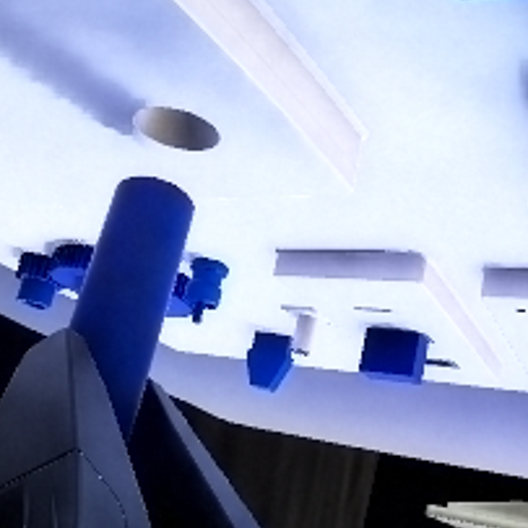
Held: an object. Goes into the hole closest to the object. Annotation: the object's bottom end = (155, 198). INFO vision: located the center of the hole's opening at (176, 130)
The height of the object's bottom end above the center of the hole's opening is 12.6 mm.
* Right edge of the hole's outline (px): (219, 141)
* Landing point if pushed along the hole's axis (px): (170, 141)
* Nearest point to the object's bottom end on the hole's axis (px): (160, 189)

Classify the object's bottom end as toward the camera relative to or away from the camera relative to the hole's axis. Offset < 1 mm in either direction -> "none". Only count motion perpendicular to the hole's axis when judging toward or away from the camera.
Away

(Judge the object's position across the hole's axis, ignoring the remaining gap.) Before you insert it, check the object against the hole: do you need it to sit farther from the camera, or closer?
Closer
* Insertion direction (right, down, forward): [0.27, -0.95, 0.18]

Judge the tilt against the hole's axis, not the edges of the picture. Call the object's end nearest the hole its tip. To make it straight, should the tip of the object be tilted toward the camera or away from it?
The tip should be tilted 10.8° toward the camera.

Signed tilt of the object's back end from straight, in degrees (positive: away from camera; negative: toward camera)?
-10.8°

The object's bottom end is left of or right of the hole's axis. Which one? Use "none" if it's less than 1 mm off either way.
none

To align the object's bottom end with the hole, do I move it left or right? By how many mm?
Right, 0.5 mm
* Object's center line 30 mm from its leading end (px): (111, 339)
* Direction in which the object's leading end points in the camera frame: [0.29, -0.89, 0.36]
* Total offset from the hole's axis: 5.6 mm
